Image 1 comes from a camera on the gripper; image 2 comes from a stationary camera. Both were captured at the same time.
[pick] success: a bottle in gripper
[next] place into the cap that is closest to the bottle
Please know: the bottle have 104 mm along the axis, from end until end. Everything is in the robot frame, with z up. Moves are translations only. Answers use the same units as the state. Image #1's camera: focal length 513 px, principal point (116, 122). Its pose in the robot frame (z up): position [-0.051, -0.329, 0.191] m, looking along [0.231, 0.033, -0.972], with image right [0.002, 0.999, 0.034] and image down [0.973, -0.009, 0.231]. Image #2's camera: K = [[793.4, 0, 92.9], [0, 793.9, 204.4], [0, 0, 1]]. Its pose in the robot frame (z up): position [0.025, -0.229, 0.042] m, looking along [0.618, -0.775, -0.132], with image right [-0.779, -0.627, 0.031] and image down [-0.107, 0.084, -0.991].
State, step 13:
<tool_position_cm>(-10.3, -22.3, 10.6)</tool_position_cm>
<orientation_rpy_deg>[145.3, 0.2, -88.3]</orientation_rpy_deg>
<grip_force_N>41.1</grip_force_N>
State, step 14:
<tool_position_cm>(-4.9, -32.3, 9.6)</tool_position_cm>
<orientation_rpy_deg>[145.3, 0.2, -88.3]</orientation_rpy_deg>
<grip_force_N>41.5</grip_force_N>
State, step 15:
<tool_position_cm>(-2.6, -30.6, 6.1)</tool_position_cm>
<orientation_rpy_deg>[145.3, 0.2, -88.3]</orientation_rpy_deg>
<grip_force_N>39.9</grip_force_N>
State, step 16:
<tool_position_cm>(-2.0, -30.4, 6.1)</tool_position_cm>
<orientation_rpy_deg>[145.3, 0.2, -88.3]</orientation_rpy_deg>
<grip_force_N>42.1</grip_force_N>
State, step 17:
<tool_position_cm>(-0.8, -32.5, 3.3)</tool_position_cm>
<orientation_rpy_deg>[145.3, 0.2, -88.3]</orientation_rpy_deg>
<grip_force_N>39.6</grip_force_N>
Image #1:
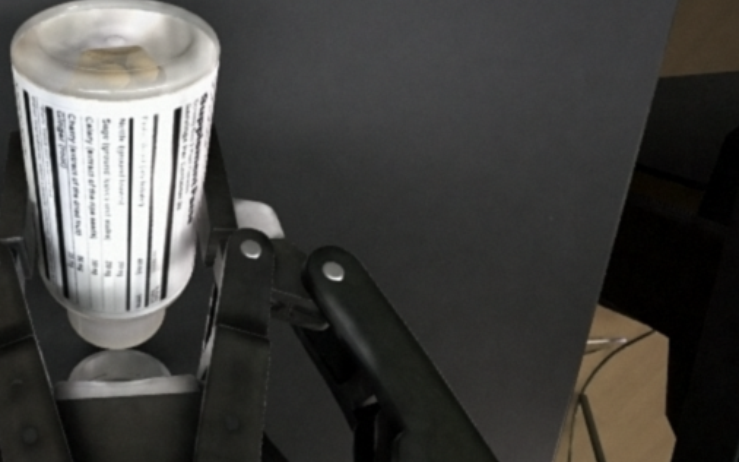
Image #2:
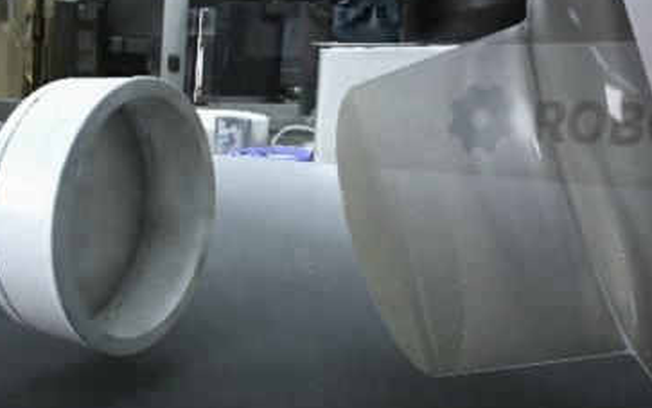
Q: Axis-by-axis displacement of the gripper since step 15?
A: (1.8, -1.9, -2.8)
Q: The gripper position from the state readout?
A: (-0.8, -32.5, 3.3)
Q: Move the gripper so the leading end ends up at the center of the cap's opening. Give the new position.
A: (2.8, -32.3, 3.0)
